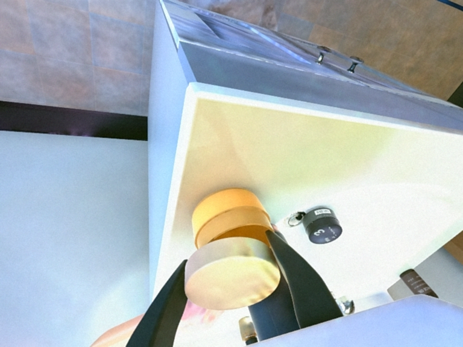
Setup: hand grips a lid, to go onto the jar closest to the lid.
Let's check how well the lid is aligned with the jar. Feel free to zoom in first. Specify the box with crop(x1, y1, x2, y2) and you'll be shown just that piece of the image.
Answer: crop(130, 170, 300, 340)
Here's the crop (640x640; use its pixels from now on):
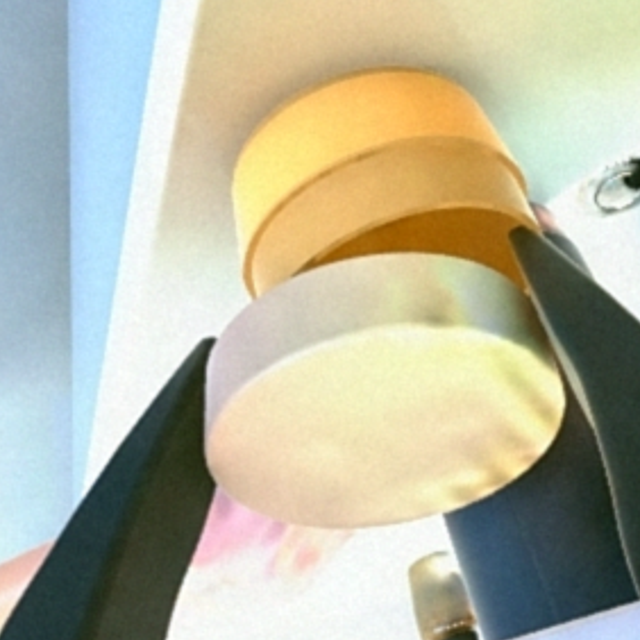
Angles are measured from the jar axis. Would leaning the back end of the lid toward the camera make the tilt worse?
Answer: Yes
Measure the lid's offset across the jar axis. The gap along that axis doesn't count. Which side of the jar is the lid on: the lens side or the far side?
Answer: the far side
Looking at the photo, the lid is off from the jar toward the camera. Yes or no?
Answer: No
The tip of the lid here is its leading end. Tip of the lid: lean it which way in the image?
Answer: Left
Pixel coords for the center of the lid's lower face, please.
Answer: [377, 364]
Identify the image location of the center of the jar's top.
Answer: [410, 297]
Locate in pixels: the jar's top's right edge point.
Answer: [547, 246]
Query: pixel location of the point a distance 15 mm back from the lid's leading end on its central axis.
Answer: [387, 430]
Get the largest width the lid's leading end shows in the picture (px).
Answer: 338 px
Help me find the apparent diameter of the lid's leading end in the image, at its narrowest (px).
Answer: 197 px
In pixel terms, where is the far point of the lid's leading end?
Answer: [406, 447]
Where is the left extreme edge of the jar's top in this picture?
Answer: [268, 350]
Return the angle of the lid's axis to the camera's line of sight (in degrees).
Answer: 57°
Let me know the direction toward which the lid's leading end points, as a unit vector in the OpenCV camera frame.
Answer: [-0.14, -0.58, 0.81]
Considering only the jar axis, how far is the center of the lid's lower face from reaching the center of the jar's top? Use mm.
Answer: 10.5 mm
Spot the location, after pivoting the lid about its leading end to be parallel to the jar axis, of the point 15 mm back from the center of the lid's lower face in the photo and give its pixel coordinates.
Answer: [398, 431]
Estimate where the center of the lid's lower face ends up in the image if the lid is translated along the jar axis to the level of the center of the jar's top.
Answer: [364, 321]
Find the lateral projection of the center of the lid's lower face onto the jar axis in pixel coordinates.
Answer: [426, 339]
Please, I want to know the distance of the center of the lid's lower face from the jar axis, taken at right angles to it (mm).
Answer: 11.7 mm
